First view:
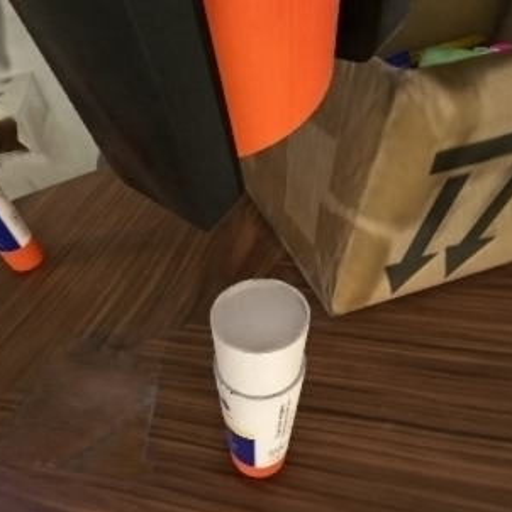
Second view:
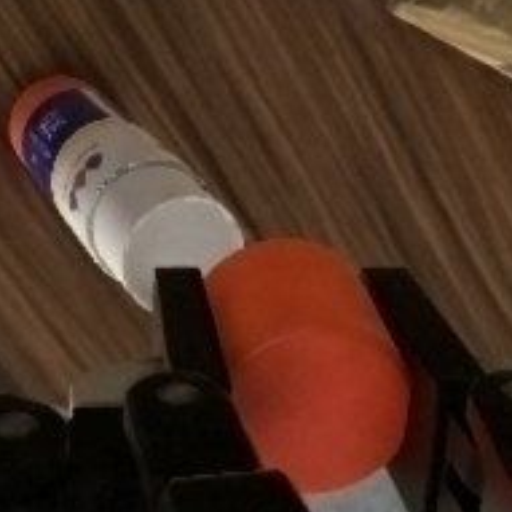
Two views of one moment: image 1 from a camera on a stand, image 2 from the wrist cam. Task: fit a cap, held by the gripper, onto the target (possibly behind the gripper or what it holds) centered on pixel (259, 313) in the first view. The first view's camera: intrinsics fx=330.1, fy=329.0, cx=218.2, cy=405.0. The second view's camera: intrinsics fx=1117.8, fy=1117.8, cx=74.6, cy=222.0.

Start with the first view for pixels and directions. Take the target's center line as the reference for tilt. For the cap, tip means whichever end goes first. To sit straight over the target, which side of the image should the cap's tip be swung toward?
Left

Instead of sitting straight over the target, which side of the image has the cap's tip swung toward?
Right

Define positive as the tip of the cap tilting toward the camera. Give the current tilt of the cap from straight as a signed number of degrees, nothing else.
-13

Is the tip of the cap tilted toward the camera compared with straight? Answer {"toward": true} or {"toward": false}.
{"toward": false}

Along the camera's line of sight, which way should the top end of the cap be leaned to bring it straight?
Away from the camera

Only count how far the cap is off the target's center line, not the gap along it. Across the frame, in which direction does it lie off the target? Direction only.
left

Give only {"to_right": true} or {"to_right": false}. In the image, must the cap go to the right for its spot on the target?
{"to_right": true}

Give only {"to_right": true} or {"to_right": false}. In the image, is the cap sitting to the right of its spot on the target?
{"to_right": false}

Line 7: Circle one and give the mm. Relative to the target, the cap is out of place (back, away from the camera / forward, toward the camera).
Back, away from the camera, 4.3 mm

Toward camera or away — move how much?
4.3 mm toward the camera.

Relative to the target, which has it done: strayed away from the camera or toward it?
away
